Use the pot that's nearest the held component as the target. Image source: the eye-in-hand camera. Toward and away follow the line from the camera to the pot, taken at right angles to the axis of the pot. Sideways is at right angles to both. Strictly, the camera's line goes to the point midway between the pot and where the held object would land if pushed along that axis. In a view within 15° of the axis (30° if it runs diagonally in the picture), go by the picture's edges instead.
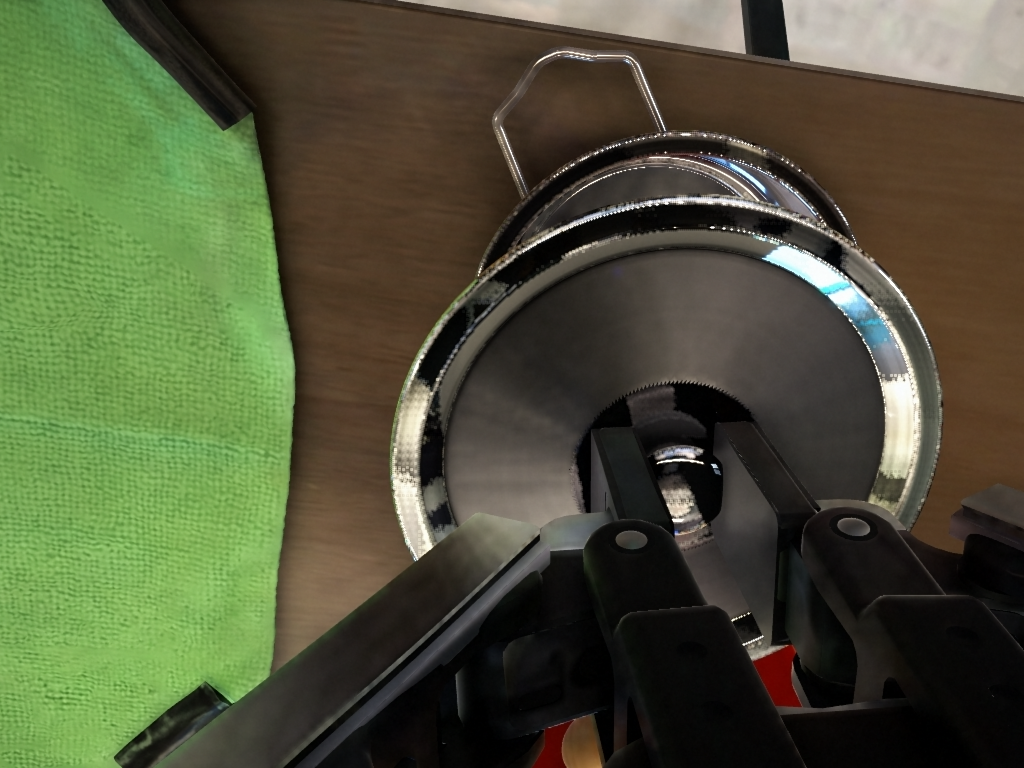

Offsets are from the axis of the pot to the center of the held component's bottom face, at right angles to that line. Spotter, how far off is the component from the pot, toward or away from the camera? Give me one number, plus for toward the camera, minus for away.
+10.9 mm
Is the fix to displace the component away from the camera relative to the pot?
Yes
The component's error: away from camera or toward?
Toward the camera.
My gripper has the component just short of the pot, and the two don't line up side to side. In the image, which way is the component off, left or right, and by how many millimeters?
Left, 10.5 mm
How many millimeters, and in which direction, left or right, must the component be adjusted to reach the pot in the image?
10.5 mm, right
